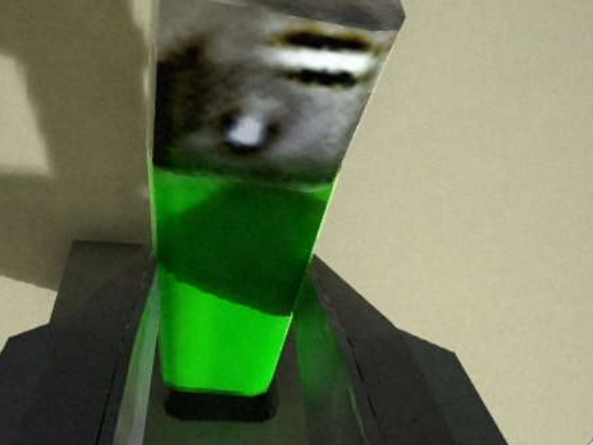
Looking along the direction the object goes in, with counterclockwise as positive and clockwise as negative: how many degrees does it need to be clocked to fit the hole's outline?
3°
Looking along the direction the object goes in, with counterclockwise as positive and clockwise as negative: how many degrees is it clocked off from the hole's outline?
-3°
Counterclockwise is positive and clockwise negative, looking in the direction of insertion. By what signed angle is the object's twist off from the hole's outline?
-3°
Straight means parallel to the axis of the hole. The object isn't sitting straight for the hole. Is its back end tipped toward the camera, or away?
Toward
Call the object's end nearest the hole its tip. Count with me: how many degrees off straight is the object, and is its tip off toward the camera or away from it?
10 degrees, away from the camera.
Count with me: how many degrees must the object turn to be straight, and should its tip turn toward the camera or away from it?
10 degrees, toward the camera.
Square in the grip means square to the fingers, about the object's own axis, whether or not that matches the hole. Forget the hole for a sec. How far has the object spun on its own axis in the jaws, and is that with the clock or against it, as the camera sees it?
2 degrees with the clock
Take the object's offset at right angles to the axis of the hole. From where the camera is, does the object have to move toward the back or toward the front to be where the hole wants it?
front
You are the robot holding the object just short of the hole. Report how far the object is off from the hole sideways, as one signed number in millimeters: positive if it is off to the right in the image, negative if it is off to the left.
-1.7 mm
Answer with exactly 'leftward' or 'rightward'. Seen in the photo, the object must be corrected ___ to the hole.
rightward
